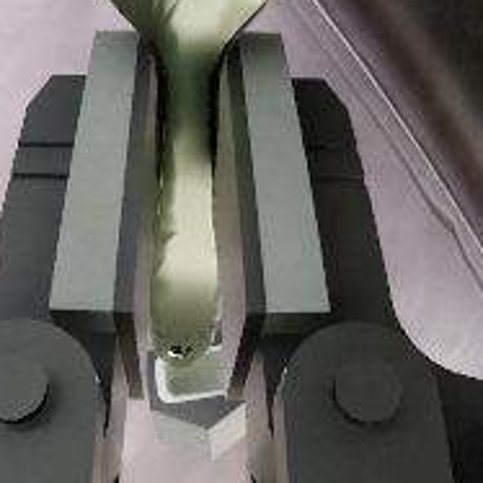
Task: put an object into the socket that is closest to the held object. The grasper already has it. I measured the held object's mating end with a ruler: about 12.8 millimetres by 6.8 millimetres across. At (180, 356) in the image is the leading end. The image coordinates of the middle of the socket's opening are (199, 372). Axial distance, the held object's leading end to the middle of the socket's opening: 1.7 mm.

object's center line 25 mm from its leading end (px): (181, 305)
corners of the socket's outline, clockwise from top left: (161, 358), (231, 347), (239, 387), (167, 398)
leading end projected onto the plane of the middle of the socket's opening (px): (180, 360)
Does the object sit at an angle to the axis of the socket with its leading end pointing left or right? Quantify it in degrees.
4° left
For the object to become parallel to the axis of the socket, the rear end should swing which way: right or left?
left
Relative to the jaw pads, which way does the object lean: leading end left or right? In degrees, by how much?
0°
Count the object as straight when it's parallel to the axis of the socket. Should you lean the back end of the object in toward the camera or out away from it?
away
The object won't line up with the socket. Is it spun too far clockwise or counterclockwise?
It's spun 7° too far clockwise.
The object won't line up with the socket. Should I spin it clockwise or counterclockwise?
Spin it 7° counterclockwise.
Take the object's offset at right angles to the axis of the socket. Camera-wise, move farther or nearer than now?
Nearer
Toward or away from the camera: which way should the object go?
Toward the camera
